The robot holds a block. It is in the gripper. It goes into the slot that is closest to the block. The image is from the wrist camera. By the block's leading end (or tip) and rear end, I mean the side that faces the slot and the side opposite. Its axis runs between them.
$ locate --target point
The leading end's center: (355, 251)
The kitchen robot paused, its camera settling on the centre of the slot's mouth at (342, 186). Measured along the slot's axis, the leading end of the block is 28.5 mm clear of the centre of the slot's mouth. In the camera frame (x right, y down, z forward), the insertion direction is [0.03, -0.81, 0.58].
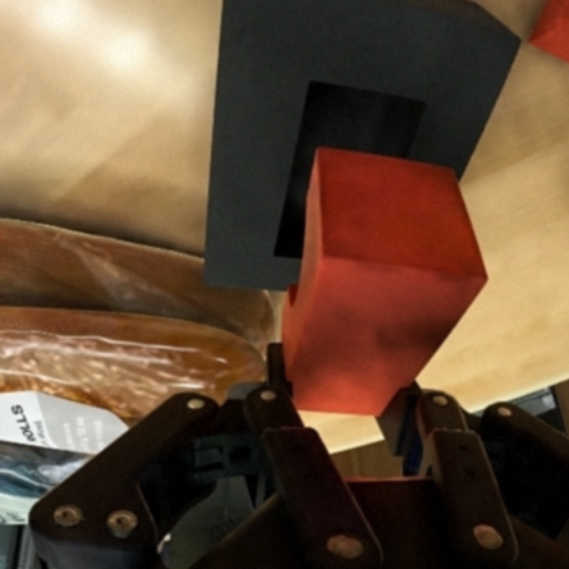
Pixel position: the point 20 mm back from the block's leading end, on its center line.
(359, 304)
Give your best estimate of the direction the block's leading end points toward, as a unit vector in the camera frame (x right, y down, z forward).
[0.09, -0.84, 0.54]
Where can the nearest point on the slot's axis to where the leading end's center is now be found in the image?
(354, 244)
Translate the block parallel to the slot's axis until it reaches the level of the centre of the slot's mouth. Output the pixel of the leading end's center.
(343, 193)
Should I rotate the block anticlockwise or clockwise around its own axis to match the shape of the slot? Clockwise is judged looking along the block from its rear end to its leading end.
Clockwise
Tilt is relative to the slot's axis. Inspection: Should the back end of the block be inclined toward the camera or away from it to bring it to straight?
The back end should be inclined 2° toward the camera.
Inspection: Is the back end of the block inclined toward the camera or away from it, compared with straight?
The back end is inclined 2° away from the camera.
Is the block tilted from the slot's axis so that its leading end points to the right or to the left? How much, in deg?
4° right
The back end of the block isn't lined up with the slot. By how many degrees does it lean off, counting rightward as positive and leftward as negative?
-4°
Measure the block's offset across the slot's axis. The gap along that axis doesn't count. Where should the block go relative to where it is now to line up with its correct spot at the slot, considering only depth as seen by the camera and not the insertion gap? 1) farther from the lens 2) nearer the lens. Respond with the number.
2
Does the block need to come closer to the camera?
Yes.
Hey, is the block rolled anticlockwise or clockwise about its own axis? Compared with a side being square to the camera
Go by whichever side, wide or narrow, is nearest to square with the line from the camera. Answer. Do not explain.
Clockwise
